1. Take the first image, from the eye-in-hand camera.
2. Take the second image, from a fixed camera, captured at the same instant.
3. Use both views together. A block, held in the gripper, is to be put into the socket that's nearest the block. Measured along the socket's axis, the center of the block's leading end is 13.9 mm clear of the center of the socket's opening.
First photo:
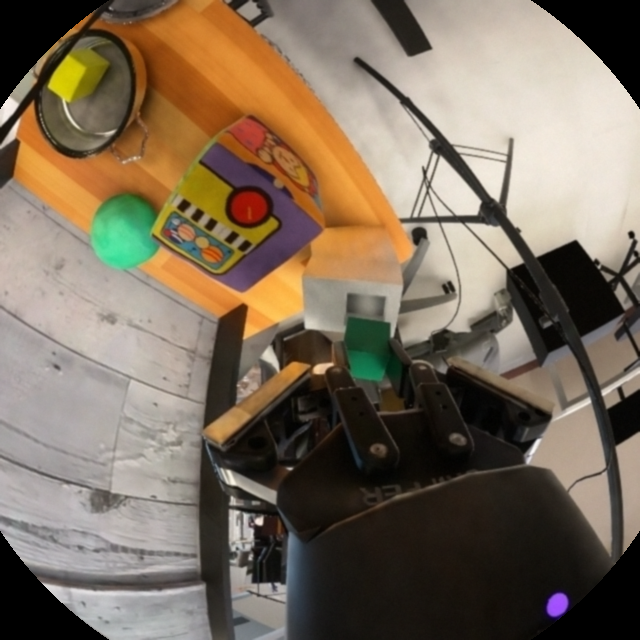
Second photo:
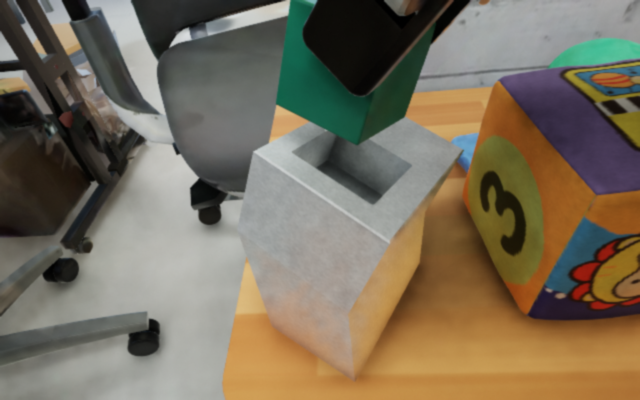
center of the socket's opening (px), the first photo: (365, 311)
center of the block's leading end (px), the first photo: (366, 333)
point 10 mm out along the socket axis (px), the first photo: (364, 320)
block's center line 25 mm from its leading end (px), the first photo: (363, 361)
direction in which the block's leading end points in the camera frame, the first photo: [0.19, -0.69, 0.69]
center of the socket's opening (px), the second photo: (355, 158)
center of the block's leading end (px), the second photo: (342, 111)
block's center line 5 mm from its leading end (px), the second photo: (346, 96)
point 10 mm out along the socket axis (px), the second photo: (365, 133)
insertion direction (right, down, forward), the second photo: [-0.27, 0.72, 0.64]
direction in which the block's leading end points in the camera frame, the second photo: [-0.19, 0.78, 0.60]
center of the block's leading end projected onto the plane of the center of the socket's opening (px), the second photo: (329, 148)
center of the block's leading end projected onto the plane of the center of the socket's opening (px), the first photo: (367, 321)
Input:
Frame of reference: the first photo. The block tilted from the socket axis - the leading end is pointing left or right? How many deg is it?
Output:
right, 1 deg
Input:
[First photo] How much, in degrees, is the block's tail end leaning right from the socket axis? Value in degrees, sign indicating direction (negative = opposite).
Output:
-1
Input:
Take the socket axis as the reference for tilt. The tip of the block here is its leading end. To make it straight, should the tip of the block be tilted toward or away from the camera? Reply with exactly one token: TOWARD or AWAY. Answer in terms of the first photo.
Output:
AWAY
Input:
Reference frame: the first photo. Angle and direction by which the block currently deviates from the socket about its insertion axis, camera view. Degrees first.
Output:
3° clockwise
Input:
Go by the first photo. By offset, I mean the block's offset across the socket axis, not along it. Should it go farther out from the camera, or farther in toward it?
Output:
Farther in toward the camera, 8.8 mm.
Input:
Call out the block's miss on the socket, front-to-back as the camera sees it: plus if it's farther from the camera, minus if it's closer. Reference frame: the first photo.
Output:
+8.8 mm
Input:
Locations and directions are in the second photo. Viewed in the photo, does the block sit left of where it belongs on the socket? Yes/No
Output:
Yes
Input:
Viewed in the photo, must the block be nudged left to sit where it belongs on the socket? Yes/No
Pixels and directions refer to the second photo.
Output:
No
